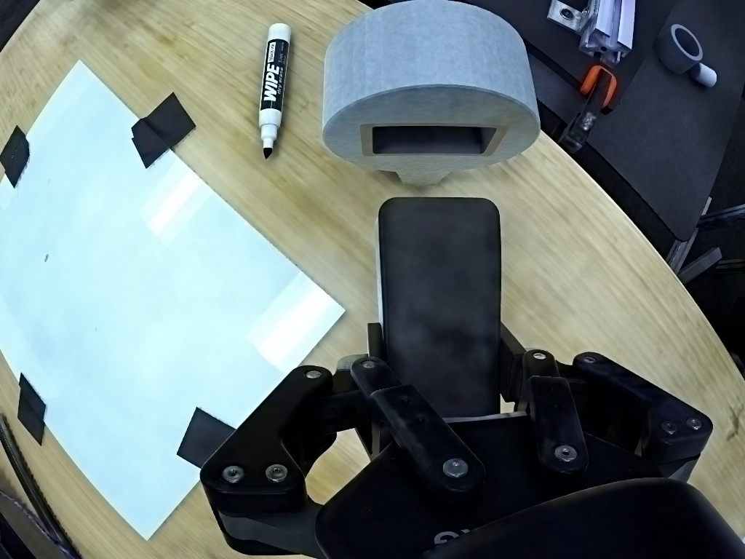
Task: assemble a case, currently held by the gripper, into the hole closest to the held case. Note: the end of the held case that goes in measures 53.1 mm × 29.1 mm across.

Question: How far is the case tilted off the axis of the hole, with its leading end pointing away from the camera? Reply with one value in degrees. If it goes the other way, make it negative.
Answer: 1.9
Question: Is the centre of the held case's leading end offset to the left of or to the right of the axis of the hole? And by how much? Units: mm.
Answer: 0 mm
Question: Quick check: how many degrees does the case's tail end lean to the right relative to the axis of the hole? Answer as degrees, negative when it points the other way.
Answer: 0.1
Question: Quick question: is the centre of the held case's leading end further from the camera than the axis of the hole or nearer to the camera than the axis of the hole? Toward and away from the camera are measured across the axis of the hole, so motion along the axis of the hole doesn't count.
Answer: nearer
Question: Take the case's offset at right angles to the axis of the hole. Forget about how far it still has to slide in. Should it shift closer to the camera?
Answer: No
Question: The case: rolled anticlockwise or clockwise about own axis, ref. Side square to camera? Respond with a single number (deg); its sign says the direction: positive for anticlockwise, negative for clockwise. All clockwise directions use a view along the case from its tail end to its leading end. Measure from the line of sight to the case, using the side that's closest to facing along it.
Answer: -10.5
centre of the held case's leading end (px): (434, 203)
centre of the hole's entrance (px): (432, 140)
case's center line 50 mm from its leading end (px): (438, 316)
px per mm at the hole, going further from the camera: 0.8
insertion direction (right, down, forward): [-0.02, -1.00, 0.03]
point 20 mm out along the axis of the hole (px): (434, 179)
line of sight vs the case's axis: 74.8°
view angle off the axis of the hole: 67.3°
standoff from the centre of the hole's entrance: 33 mm
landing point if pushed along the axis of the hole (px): (431, 135)
